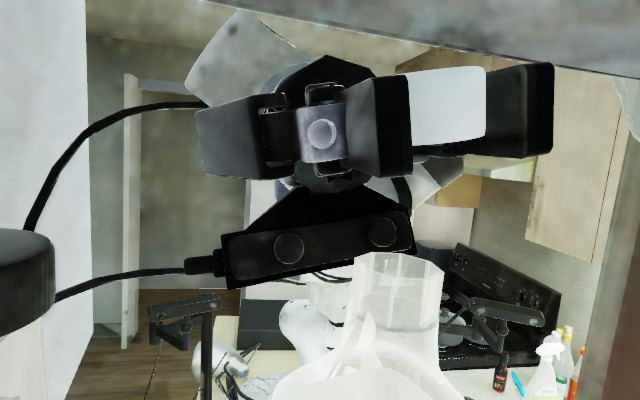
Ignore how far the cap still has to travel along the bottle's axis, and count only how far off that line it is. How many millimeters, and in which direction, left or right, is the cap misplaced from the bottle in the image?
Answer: 3.3 mm, right

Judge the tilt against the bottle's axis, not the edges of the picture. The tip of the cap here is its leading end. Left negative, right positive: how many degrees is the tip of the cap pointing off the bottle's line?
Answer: 9°

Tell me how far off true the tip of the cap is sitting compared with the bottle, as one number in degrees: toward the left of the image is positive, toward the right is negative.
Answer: -9°

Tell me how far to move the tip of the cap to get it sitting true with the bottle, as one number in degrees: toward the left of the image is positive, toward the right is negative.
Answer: 9°

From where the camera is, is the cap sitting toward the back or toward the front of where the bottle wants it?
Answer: back

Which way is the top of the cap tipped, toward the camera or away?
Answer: toward
